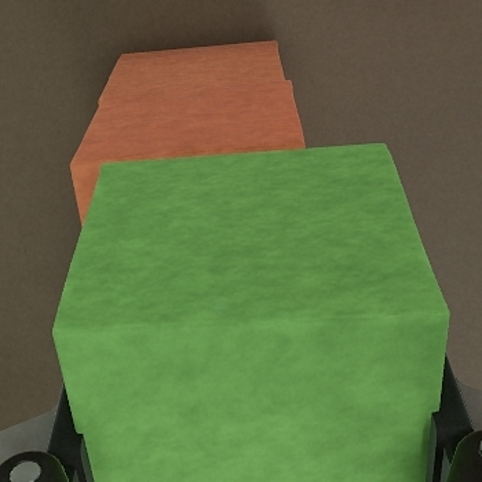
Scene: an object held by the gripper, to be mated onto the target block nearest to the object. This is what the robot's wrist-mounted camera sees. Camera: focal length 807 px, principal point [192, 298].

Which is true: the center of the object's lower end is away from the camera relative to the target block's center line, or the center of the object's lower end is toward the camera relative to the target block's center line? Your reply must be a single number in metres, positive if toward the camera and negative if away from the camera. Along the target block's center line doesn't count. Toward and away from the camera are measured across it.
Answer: +0.0123
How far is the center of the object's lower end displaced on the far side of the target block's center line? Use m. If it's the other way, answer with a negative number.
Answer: -0.0123
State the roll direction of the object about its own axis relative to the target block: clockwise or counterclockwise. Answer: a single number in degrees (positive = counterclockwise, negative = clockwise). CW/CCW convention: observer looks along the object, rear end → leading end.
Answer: -1
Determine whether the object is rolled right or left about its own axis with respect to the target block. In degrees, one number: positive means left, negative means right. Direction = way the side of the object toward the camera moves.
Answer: -1
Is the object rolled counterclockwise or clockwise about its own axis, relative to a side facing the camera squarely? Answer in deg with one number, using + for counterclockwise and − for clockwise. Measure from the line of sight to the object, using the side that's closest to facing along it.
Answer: +1
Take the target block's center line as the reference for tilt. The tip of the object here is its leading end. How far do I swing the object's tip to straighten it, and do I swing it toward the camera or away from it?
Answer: 5°, away from the camera
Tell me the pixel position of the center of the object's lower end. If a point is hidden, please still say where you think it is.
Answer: [248, 270]
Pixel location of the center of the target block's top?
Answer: [197, 257]
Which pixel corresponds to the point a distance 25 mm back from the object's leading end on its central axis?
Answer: [251, 335]
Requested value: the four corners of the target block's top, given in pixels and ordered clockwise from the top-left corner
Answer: [66, 161], [306, 139], [315, 344], [106, 357]
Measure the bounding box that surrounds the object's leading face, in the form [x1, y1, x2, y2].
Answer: [100, 141, 385, 376]
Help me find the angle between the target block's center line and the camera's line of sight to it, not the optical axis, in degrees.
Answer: 28
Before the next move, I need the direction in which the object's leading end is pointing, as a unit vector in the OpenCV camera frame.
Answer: [0.03, -0.58, 0.82]
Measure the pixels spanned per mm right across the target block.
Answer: 3.6
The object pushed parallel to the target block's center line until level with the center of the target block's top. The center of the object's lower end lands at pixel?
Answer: [248, 219]
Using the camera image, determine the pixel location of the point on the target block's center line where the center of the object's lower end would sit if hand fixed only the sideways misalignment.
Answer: [191, 312]
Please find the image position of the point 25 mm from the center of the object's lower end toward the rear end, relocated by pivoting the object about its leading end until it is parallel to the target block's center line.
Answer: [249, 327]
